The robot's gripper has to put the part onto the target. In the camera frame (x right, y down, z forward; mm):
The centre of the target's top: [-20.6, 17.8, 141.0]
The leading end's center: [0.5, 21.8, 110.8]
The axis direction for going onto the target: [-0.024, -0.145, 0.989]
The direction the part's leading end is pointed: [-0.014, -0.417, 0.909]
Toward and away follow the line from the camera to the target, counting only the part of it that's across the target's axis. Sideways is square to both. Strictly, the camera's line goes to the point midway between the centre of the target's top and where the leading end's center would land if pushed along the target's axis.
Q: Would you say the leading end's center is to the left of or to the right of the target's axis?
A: right
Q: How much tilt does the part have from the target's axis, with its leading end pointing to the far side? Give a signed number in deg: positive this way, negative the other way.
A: -16
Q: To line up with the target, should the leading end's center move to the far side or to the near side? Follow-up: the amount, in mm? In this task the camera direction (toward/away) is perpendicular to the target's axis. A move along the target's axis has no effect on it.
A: far side, 4.1 mm
